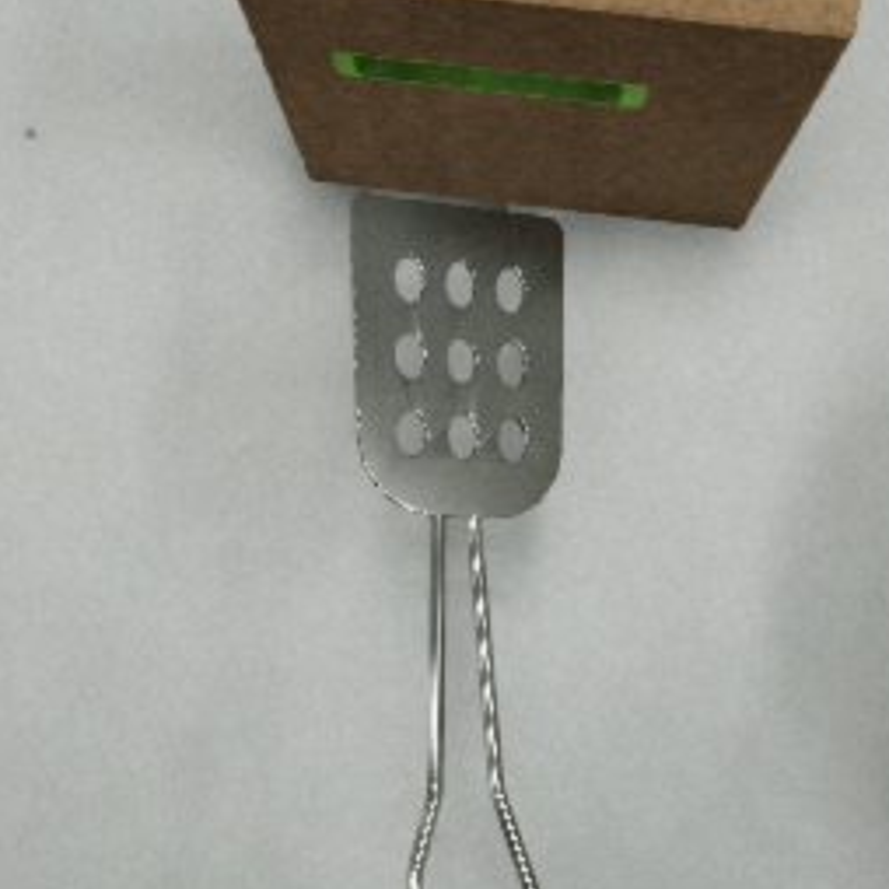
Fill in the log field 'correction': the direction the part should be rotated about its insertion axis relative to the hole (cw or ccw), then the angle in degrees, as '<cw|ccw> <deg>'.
ccw 22.1
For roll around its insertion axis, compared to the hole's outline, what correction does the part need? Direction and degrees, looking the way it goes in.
Counterclockwise 22.1°
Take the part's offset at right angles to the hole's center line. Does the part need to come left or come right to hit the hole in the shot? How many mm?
Right, 1.6 mm
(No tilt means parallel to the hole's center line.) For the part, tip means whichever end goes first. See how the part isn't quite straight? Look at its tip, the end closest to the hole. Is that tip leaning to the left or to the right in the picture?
Left
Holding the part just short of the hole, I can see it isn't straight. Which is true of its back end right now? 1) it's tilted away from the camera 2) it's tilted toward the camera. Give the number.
2
